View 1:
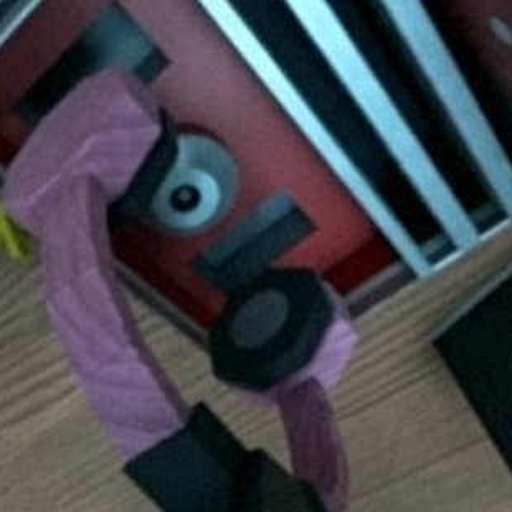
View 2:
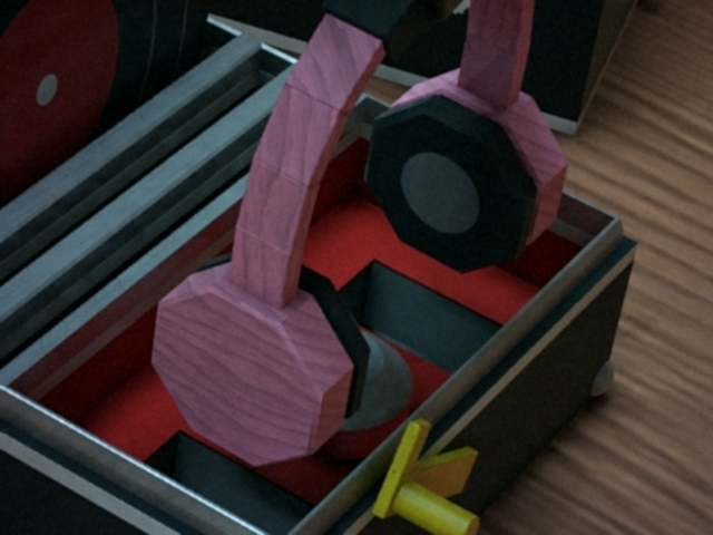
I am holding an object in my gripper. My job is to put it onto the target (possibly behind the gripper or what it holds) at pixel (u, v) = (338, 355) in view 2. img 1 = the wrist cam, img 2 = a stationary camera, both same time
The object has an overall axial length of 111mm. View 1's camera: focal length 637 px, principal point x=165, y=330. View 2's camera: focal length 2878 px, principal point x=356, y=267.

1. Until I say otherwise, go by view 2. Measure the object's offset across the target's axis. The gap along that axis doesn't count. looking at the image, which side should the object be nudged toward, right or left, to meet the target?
left
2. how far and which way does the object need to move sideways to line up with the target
2.8 mm left
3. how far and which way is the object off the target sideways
2.8 mm right
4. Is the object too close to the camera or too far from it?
Too far
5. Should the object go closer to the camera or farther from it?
Closer
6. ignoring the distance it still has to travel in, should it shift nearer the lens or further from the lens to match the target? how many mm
nearer the lens, 0.9 mm
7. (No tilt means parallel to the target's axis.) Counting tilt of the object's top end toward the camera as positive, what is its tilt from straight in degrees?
2°
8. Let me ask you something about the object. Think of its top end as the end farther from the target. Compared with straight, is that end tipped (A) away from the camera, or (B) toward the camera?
B
